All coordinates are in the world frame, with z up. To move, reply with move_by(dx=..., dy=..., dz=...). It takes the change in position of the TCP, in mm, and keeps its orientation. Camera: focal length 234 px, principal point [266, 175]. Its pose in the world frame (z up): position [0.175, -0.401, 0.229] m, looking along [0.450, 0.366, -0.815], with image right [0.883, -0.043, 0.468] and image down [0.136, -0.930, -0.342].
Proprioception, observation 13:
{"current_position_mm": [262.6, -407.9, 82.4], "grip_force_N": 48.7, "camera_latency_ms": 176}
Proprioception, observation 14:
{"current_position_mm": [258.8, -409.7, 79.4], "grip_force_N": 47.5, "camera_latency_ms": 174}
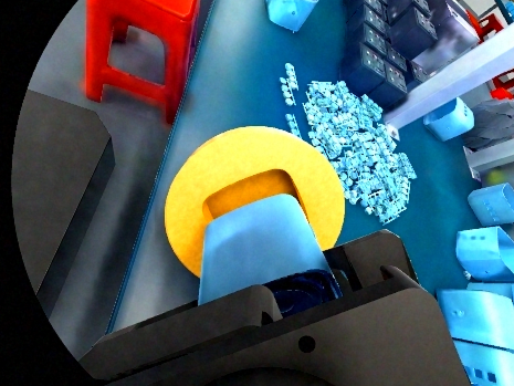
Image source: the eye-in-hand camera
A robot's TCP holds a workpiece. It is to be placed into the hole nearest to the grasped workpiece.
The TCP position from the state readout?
[258.8, -409.7, 79.4]
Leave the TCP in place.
move_by(dx=0.0, dy=0.0, dz=0.0)
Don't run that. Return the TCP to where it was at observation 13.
move_by(dx=3.8, dy=1.8, dz=3.0)
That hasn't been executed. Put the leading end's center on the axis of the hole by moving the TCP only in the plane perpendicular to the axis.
move_by(dx=-4.0, dy=7.4, dz=5.2)
